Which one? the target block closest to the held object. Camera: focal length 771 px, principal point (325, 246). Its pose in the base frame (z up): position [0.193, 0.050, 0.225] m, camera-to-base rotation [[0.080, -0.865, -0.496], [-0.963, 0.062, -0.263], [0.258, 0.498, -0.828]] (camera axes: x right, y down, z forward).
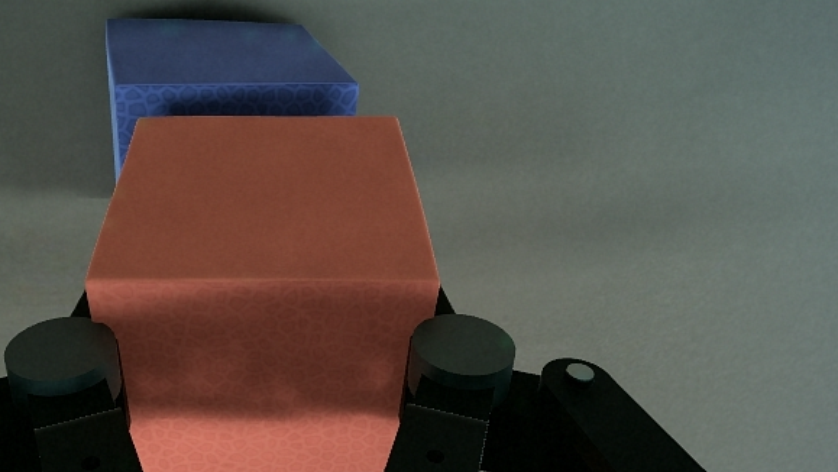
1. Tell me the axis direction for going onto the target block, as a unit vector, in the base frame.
[0.00, 0.00, -1.00]

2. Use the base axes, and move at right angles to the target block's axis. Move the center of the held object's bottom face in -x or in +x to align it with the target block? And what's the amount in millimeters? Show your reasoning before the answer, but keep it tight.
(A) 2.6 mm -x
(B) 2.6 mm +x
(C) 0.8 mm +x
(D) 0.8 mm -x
Move right ≈ -4.2 mm, along [0.36, -0.93, 0.00]
Move away from the camera ≈ -4.4 mm, along [-0.93, -0.36, 0.00]
x: -4.2 × 0.36 + -4.4 × -0.93 = 2.6 mm
=> B

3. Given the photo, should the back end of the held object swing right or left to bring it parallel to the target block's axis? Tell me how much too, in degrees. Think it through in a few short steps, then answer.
Leading end at (267, 220)
50 mm back along its center line: (267, 364)
If it were straight, that would be at (315, 338)
The difference has a component of 54.7 px left
At about 4.99 px/mm, that's 54.7 / 4.99 = 11.0 mm
Its back end leans asin(11.0 / 50) = 13° that way, so its leading end points right
=> right, 13°

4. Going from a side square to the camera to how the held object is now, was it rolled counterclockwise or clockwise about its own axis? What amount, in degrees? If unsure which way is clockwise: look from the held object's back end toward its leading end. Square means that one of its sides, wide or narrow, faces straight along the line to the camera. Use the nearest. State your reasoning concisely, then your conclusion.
Across its leading end, its midline runs from (146, 219) to (385, 221)
Square to the camera, that would run from (146, 220) to (385, 220)
So it's rolled about 0°
=> 0°

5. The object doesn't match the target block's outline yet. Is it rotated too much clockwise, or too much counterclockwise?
It's rotated too much counterclockwise.

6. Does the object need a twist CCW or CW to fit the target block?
It needs a 3° twist CW.

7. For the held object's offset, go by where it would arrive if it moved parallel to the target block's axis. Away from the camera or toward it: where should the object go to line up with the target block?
Toward it

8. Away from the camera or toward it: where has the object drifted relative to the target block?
Away from it

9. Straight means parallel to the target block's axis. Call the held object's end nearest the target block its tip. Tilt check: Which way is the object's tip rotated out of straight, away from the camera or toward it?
The tip is rotated 3° toward the camera.

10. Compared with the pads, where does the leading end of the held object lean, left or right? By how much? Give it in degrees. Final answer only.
0°

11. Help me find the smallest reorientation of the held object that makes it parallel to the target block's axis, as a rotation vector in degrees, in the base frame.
[11, 7, 0]

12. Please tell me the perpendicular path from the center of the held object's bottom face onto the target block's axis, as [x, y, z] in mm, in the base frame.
[2.6, 5.5, 0.0]
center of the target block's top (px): (239, 195)
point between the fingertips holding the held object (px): (266, 273)
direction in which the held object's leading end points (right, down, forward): [-0.06, -0.61, 0.79]
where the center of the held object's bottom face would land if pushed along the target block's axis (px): (259, 203)
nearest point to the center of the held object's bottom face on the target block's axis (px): (245, 212)
